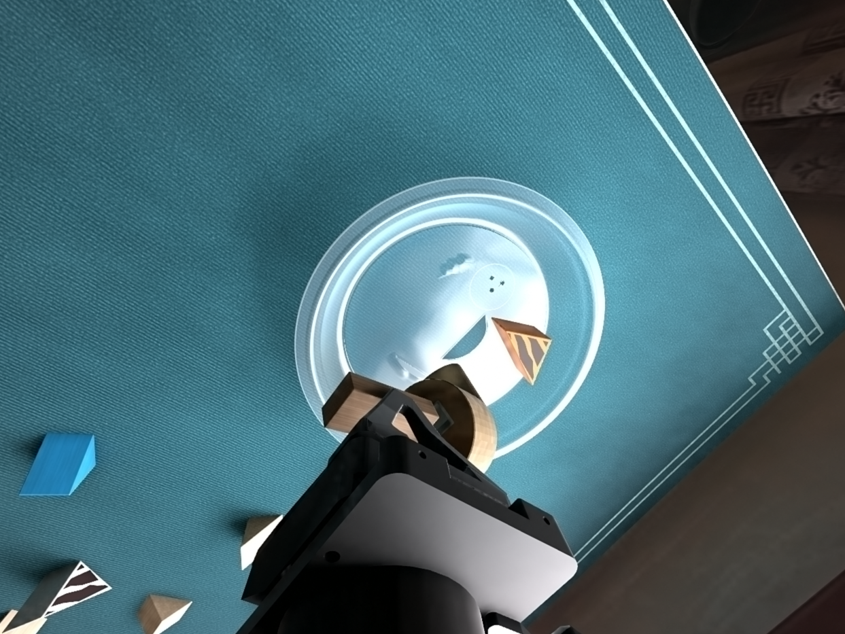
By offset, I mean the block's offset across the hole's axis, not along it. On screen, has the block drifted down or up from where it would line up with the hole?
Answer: Up
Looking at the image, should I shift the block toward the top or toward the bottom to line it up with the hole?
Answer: Shift it toward the bottom of the image.
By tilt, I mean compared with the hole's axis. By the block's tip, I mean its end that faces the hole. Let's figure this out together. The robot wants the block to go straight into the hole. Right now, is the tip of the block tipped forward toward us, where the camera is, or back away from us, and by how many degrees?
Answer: Forward toward us, 18.7 degrees.
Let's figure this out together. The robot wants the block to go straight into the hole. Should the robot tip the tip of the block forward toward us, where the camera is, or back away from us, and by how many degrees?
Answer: Back away from us, 18.7 degrees.
